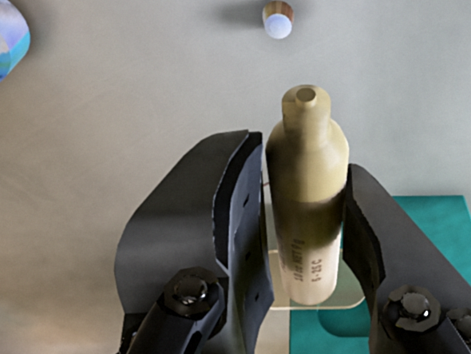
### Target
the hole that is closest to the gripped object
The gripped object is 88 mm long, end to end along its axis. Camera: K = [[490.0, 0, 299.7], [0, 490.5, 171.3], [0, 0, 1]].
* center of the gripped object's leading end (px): (308, 279)
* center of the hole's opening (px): (376, 306)
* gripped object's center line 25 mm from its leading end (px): (308, 245)
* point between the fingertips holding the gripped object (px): (307, 169)
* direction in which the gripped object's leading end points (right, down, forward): [0.02, 0.58, 0.81]
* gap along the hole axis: 13 mm
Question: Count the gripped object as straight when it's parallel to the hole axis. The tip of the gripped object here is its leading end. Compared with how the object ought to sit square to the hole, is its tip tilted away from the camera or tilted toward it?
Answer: Away from the camera
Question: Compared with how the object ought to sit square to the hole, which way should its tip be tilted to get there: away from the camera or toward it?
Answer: Toward it
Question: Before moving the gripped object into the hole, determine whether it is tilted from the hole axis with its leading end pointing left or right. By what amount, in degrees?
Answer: 1 degree left
